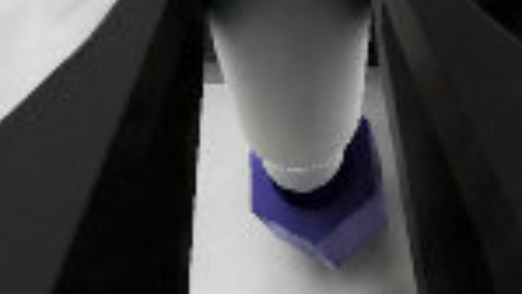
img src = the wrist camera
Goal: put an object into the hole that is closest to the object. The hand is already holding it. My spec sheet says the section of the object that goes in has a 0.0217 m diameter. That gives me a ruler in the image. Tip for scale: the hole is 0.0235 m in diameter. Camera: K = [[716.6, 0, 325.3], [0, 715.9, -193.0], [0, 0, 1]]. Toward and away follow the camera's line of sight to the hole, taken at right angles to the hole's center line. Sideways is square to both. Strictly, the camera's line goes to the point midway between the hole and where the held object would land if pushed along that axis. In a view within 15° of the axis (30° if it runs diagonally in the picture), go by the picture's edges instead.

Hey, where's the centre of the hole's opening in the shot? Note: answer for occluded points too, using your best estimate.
[310, 162]
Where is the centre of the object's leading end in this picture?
[302, 146]
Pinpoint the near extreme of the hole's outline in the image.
[333, 202]
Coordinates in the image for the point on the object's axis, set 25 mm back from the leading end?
[299, 115]
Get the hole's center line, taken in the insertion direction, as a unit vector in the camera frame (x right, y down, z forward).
[0.14, 0.64, 0.76]
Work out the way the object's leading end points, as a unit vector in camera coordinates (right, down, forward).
[0.00, 0.65, 0.76]
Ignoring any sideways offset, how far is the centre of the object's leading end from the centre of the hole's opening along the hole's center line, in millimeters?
Unclear at this size: roughly 12 to 35 mm. A closer look would help.
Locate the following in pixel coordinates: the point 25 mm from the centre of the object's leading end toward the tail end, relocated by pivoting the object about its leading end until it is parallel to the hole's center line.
[284, 116]
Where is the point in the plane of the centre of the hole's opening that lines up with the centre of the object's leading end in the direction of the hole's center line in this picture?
[311, 163]
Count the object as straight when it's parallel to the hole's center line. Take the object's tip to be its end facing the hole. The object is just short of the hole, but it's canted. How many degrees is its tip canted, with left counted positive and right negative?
+7°
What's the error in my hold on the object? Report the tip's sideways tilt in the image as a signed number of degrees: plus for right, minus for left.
-7°
